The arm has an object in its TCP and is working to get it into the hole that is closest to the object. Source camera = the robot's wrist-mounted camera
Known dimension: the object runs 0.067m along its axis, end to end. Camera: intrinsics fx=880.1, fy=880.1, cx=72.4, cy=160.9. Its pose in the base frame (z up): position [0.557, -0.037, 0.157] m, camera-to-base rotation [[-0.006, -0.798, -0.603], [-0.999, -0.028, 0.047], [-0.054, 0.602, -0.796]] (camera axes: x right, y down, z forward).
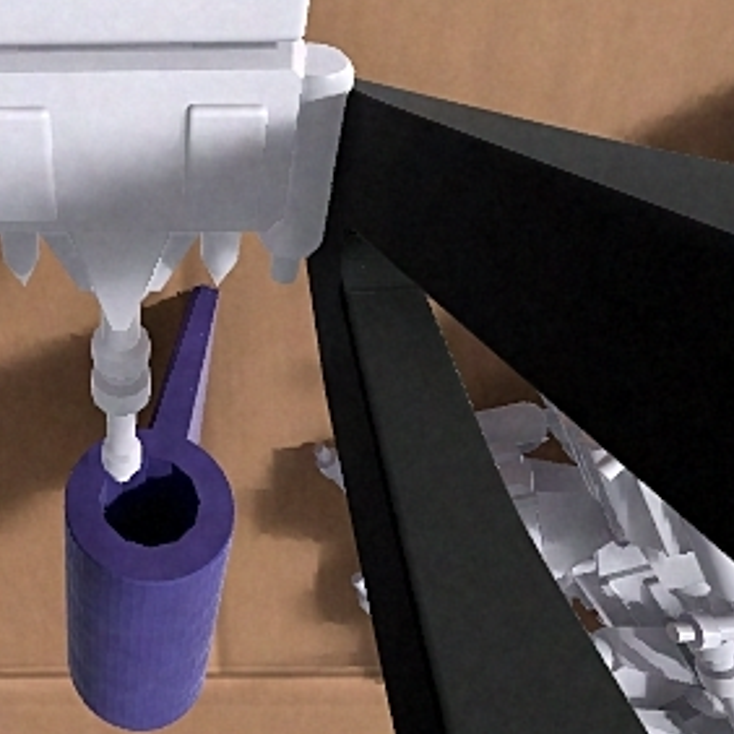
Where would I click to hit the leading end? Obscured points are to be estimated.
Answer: [121, 473]
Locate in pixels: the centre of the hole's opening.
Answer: [149, 499]
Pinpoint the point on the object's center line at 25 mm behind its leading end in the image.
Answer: [120, 322]
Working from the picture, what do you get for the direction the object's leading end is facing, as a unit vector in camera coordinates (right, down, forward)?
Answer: [0.04, 0.80, 0.60]
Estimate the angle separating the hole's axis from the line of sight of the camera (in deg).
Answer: 32.2°
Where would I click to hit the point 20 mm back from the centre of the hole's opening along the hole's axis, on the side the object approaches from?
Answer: [158, 390]
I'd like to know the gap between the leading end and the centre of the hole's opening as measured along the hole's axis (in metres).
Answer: 0.004 m
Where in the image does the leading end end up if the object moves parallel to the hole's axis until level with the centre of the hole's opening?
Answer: [120, 495]
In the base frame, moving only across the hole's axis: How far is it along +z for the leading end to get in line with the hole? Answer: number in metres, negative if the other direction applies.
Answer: 0.000
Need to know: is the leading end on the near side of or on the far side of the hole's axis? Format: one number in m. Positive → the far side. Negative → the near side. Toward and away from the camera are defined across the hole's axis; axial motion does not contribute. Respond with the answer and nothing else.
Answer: 0.000
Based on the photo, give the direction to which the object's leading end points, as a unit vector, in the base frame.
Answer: [-1.00, -0.03, 0.01]
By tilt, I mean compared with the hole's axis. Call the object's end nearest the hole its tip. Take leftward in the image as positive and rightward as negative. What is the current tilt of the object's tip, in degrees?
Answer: -1.9°
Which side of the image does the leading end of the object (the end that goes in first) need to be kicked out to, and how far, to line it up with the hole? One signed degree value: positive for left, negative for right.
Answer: 1.9°
